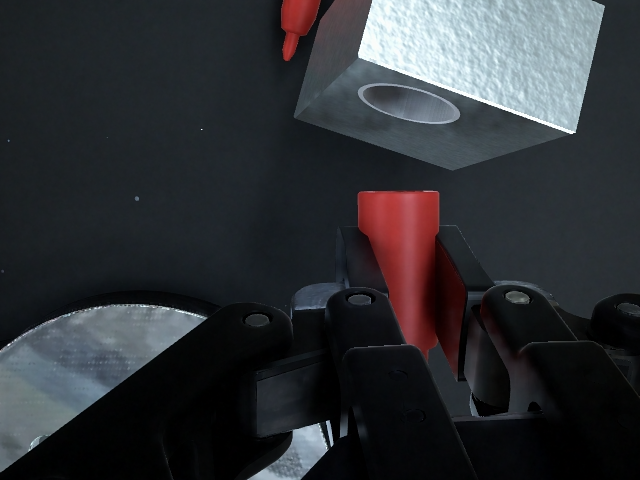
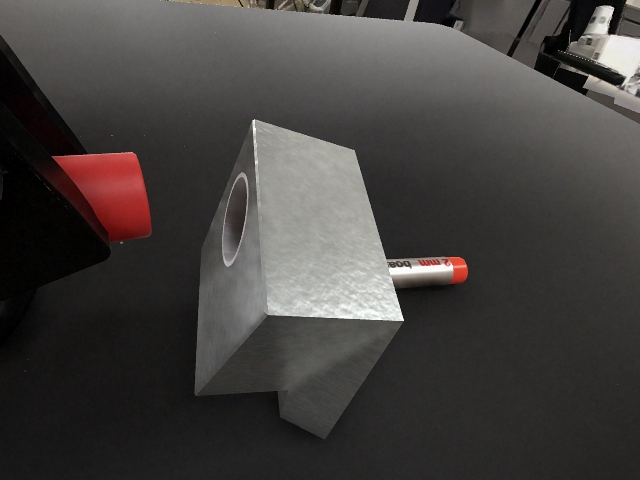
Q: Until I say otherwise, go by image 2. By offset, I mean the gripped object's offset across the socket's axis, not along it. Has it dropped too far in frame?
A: No

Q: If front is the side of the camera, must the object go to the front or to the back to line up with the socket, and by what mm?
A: To the back, 4.7 mm.

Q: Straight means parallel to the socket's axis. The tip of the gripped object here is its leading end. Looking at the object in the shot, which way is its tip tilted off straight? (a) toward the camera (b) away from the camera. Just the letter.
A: b

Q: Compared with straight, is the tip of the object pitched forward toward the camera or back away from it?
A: The tip is pitched back away from the camera.

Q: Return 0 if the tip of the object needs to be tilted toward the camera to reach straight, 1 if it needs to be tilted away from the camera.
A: 0

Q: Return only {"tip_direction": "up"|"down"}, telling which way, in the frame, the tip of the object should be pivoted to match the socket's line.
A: {"tip_direction": "down"}
